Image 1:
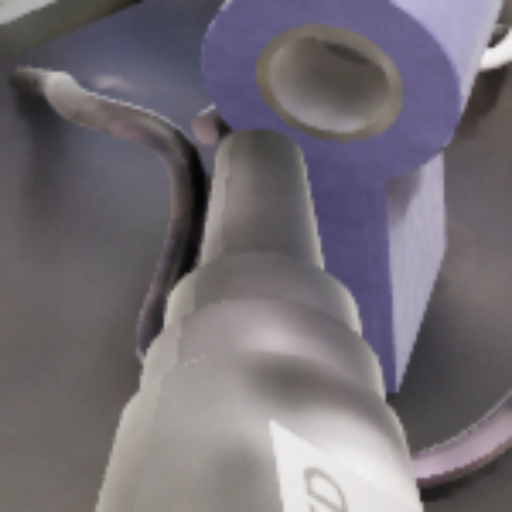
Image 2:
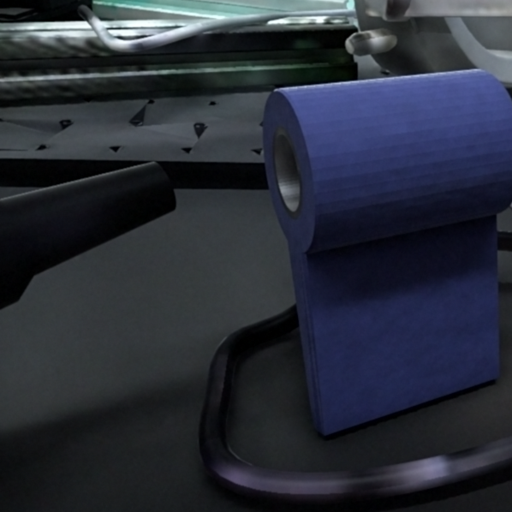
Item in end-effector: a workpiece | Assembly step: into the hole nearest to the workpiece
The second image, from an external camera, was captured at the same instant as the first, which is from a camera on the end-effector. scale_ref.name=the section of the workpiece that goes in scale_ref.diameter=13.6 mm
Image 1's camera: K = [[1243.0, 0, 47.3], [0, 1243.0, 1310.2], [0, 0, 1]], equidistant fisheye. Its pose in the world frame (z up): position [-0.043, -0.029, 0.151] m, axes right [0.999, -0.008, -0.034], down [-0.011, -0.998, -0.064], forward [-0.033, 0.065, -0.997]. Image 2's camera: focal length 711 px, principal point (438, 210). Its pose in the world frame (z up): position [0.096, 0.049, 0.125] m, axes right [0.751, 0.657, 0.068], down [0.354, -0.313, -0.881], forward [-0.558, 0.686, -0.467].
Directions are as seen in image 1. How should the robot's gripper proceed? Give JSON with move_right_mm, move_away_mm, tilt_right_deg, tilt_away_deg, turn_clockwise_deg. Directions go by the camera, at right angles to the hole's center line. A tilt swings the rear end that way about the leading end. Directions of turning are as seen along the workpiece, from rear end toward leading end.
{"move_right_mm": 2.9, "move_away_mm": -1.2, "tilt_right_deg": -16, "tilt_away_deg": -2, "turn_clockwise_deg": 0}
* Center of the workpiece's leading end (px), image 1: (260, 158)
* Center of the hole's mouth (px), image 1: (329, 84)
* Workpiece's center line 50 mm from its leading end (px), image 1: (261, 459)
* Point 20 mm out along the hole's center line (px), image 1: (293, 150)
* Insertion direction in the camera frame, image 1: [0.33, -0.94, 0.05]
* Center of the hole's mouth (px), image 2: (286, 173)
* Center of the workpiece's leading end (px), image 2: (163, 186)
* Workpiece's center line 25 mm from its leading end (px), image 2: (24, 237)
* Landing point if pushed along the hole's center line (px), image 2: (281, 168)
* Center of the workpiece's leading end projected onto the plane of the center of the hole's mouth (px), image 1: (304, 81)

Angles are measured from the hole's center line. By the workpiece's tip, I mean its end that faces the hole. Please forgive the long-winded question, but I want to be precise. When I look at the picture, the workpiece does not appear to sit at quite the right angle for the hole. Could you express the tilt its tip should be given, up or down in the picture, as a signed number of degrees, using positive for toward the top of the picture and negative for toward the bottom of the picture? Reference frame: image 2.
-12°
